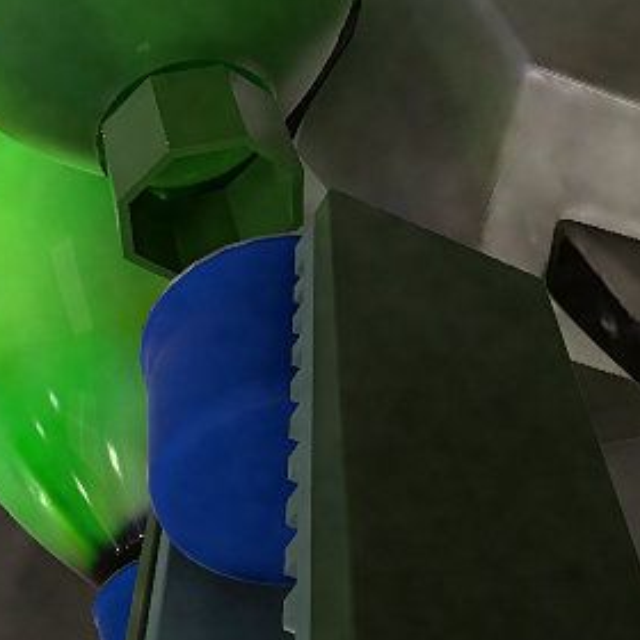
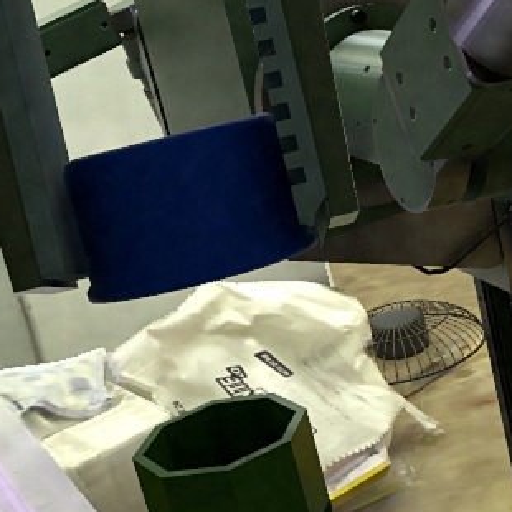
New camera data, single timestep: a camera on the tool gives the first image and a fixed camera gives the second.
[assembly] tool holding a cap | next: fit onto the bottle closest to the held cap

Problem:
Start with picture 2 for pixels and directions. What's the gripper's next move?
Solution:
Tilt the cap's rear end 10° closer to the camera, pivoting on its leading end. Move the cap 3.9 mm left and 2.0 mm farther from the camera. Then push it straight on.
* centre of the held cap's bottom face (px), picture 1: x=288, y=345
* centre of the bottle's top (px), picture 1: x=213, y=214
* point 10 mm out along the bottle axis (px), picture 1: x=230, y=272
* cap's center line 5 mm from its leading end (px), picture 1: x=293, y=382
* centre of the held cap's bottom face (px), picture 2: x=204, y=270
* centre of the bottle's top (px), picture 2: x=219, y=432
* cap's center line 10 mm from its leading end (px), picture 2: x=185, y=198
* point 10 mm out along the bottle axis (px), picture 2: x=201, y=368
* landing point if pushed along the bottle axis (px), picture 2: x=248, y=430
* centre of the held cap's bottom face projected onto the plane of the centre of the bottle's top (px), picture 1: x=238, y=192
